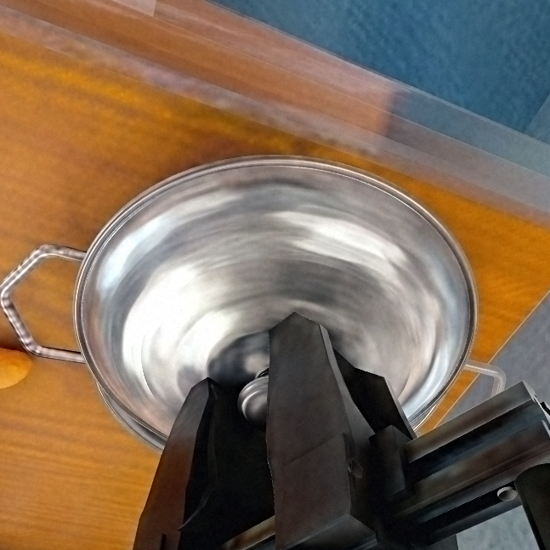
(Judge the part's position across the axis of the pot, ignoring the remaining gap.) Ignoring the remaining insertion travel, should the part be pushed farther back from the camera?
Yes.
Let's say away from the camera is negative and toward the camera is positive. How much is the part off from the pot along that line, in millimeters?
+19.6 mm
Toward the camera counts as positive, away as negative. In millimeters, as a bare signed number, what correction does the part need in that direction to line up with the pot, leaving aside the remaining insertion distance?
-19.6
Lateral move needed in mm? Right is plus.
-0.9 mm
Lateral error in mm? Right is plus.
0.9 mm
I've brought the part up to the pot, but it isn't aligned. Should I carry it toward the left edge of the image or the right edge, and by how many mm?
The left edge, 0.9 mm
